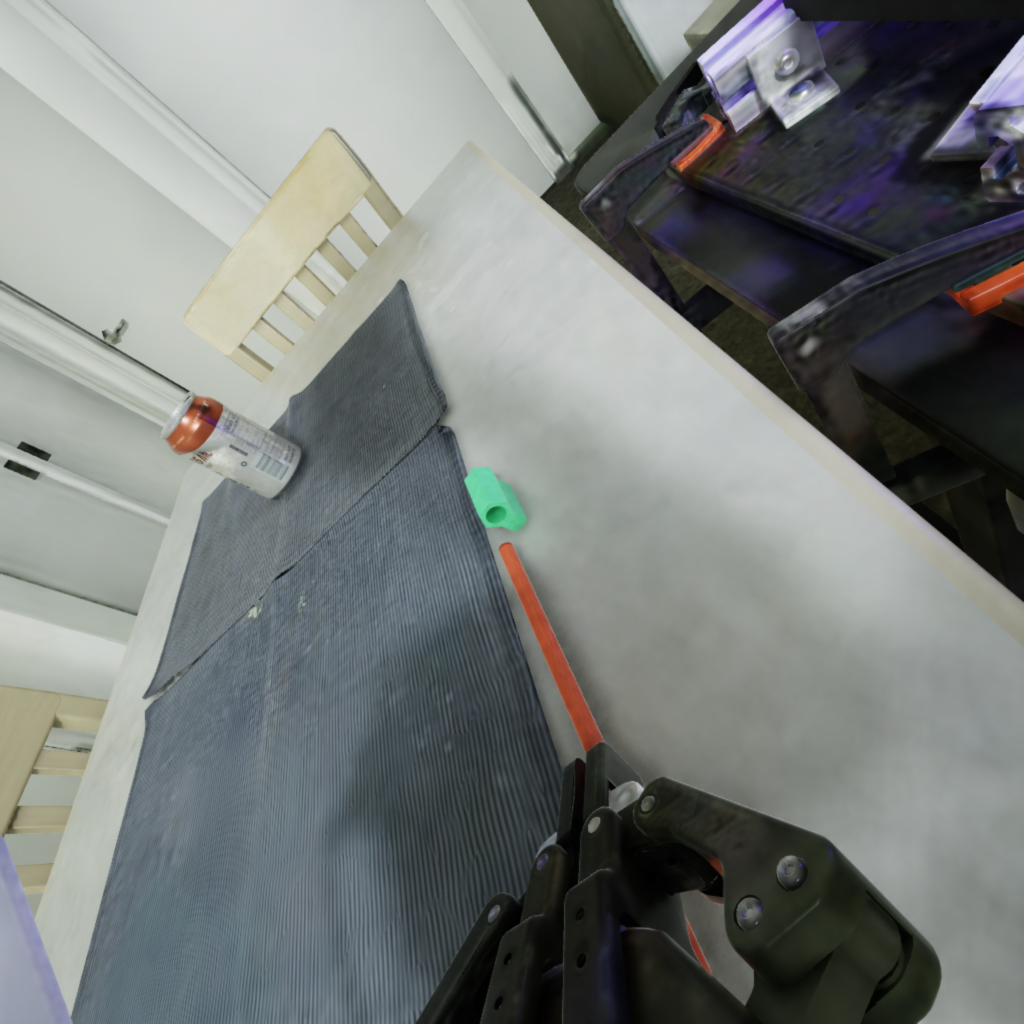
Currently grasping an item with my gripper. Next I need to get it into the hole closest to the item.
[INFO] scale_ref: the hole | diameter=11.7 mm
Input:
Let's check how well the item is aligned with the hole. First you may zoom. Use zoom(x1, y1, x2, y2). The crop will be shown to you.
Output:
zoom(450, 500, 560, 610)
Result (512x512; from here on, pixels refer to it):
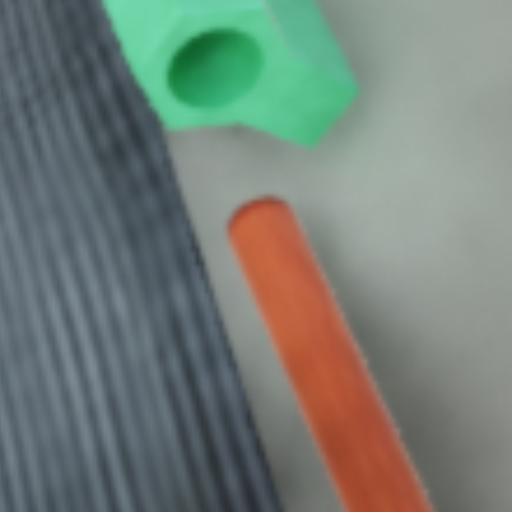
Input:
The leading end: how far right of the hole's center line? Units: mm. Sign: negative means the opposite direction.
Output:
-2.4
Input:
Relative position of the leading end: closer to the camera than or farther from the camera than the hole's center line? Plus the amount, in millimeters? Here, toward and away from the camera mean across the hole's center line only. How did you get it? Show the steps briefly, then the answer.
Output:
Leading end at (259, 222), hole at (215, 69)
Gap along the axis ≈ 20.6 mm
Pushed straight in, it lands at (210, 109)
Its miss has a component of 34.6 px farther from the camera
Scale that way ≈ 6.38 px/mm
Offset = 34.6 / 6.38 = 5.4 mm
Final answer: 5.4 mm farther
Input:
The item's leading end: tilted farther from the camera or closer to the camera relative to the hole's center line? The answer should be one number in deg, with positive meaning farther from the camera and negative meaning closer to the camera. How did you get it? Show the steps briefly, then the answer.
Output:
If it were straight, the item would be seen about 45° from end-on
It's seen about 45° from end-on
Its tail end leans 45 - 45 = 0°
Final answer: 0
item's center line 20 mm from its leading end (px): (314, 344)
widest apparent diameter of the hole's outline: 101 px
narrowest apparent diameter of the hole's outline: 76 px
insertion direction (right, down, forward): [-0.29, -0.60, 0.75]
